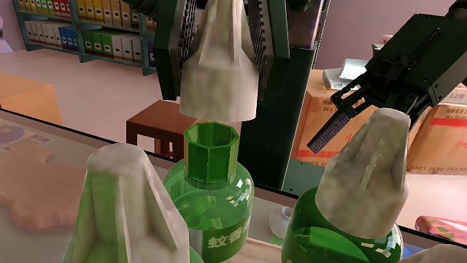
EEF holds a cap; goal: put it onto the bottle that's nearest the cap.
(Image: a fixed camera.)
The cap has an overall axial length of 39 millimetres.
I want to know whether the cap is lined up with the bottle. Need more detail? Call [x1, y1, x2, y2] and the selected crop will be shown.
[100, 0, 320, 220]
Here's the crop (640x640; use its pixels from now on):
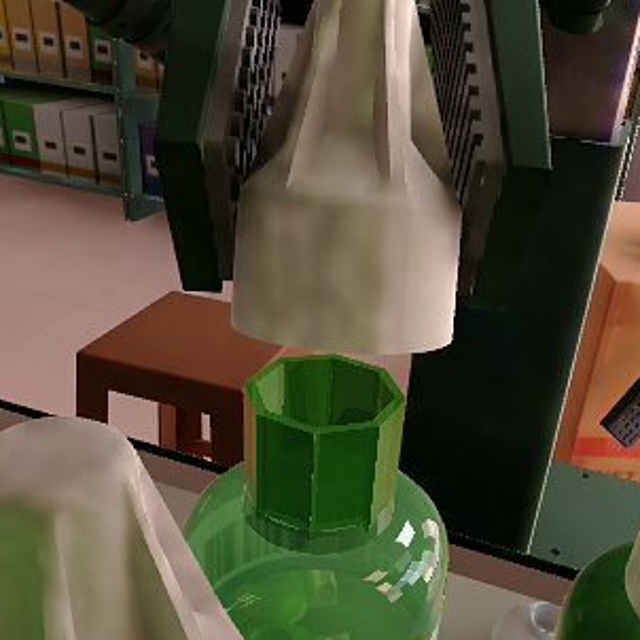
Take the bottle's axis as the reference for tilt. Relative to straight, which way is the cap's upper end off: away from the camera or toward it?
Its upper end is off away from the camera.
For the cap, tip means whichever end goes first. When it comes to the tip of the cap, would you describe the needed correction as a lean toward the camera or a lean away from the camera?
Away
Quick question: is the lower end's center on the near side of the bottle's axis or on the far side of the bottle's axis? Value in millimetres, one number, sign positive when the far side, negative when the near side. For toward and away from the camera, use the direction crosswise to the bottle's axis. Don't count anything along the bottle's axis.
-3
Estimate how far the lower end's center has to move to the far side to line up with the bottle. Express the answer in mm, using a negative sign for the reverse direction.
3
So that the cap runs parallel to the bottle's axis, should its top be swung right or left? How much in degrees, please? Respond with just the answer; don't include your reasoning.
0°
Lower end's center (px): (342, 330)
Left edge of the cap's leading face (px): (231, 322)
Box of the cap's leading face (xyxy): [230, 310, 451, 357]
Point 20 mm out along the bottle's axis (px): (333, 246)
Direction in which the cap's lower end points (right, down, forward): [-0.09, 0.96, 0.26]
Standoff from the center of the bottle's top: 10 mm
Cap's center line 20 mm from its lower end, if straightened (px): (353, 166)
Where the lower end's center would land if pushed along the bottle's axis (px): (337, 402)
